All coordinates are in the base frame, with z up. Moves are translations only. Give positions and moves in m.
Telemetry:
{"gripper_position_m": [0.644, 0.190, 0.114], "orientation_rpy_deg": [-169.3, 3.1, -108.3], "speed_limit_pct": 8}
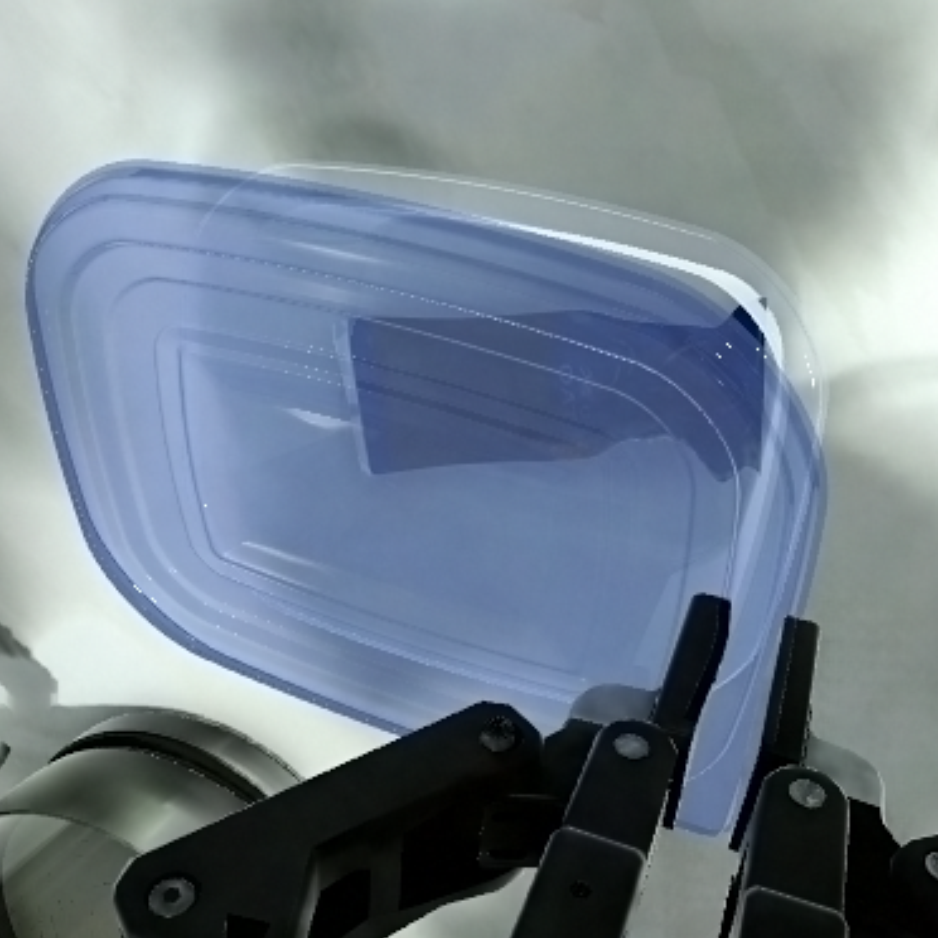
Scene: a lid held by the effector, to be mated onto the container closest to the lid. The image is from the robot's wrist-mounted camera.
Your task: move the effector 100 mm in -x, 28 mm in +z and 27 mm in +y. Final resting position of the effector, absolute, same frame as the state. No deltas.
[0.544, 0.217, 0.142]
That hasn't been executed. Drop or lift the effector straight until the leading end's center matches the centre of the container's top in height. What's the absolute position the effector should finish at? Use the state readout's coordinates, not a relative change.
[0.644, 0.190, 0.076]
